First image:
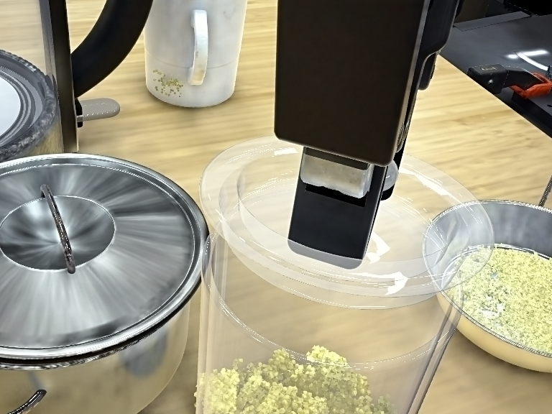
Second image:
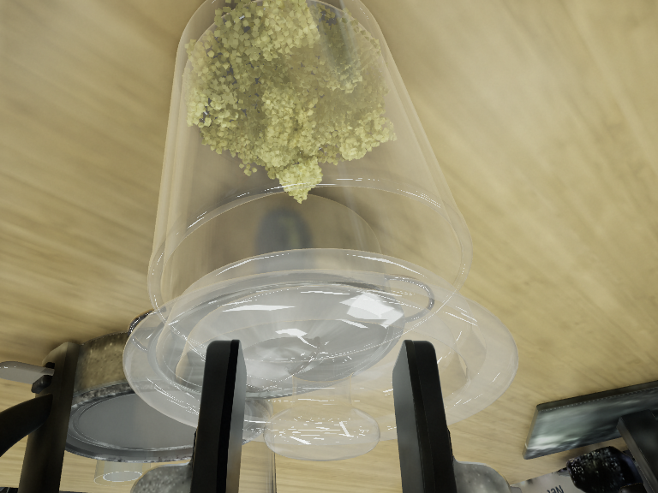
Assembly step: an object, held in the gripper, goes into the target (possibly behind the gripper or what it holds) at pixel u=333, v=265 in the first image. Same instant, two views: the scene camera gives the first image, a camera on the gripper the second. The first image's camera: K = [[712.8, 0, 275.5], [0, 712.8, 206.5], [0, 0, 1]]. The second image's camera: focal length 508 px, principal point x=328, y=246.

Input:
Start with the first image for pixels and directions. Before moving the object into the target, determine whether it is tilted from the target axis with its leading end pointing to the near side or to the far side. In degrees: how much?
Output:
near side, 7°
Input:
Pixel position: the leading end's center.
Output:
x=338, y=238
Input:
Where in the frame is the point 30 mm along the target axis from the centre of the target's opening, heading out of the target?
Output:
x=350, y=192
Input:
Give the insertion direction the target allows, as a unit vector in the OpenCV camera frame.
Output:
[-0.12, 0.79, 0.60]
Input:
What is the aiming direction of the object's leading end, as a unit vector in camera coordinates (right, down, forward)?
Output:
[-0.15, 0.86, 0.49]
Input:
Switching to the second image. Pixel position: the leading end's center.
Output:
x=321, y=331
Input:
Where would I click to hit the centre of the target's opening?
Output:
x=316, y=293
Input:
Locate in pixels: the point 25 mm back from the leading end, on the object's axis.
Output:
x=321, y=430
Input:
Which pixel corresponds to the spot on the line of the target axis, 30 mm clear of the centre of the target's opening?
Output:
x=331, y=400
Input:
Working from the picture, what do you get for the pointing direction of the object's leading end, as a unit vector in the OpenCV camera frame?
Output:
[-0.01, -0.80, 0.60]
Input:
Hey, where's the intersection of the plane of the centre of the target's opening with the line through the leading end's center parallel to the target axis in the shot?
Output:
x=316, y=293
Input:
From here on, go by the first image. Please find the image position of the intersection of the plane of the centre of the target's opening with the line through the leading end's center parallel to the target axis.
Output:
x=332, y=265
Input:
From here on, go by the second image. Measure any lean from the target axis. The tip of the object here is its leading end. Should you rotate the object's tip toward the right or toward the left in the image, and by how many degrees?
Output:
Toward the left, 7°
